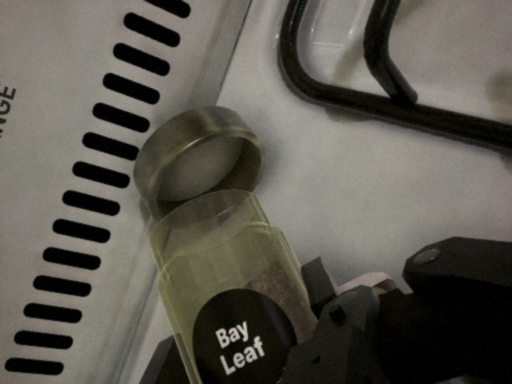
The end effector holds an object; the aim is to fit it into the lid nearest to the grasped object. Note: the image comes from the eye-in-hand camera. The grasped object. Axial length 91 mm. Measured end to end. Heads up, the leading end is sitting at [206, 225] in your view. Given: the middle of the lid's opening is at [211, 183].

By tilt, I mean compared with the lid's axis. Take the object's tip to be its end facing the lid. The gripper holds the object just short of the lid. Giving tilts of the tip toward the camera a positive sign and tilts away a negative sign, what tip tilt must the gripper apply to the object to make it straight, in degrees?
-4°
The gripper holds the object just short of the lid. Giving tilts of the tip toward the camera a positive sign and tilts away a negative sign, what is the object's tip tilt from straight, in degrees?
+4°
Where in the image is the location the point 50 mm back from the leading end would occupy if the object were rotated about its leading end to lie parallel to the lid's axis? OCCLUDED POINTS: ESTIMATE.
[291, 356]
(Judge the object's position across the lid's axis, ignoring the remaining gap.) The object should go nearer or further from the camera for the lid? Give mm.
Nearer, 4.2 mm.
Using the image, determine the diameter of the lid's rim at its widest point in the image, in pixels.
118 px
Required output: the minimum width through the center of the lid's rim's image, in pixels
69 px
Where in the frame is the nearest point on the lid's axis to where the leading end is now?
[225, 203]
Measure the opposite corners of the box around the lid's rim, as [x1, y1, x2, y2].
[157, 137, 261, 225]
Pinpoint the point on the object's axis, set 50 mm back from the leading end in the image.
[270, 372]
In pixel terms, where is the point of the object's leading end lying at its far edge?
[221, 245]
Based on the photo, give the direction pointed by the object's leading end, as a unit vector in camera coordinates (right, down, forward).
[-0.41, -0.78, 0.48]
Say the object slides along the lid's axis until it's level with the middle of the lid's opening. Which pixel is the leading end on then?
[192, 205]
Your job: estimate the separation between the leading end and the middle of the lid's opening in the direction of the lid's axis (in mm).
9.6 mm
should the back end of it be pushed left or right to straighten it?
right
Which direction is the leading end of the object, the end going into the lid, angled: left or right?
right
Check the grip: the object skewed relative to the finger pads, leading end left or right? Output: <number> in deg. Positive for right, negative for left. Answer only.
-1
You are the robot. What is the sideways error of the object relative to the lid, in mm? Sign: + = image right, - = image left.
-9.2 mm
